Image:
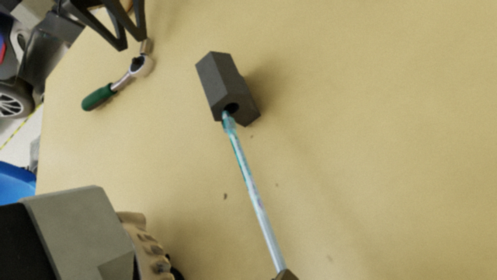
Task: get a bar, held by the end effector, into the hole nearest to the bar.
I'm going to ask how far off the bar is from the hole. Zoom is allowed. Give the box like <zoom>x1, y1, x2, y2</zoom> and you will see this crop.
<zoom>180, 70, 280, 170</zoom>
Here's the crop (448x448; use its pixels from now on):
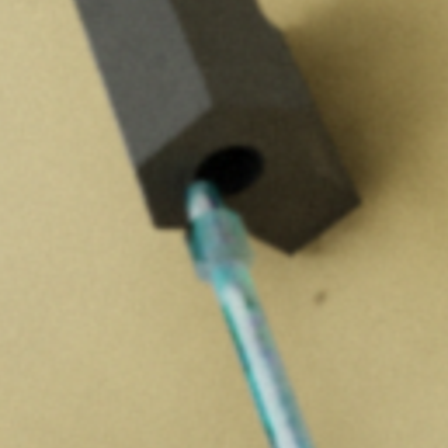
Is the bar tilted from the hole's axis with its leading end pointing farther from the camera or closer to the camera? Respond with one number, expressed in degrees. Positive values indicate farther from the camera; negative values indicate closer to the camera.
+5
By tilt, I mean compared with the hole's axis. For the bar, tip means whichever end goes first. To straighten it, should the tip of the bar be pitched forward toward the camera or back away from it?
The tip should be pitched forward toward the camera.
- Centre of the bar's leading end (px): (198, 190)
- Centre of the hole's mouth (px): (229, 171)
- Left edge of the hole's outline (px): (195, 185)
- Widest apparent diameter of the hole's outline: 74 px
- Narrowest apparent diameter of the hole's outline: 46 px
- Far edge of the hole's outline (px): (237, 193)
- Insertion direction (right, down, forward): [-0.33, -0.78, 0.53]
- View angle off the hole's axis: 51 degrees
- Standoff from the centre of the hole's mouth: 1.8 mm
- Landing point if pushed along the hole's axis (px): (195, 183)
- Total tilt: 6 degrees
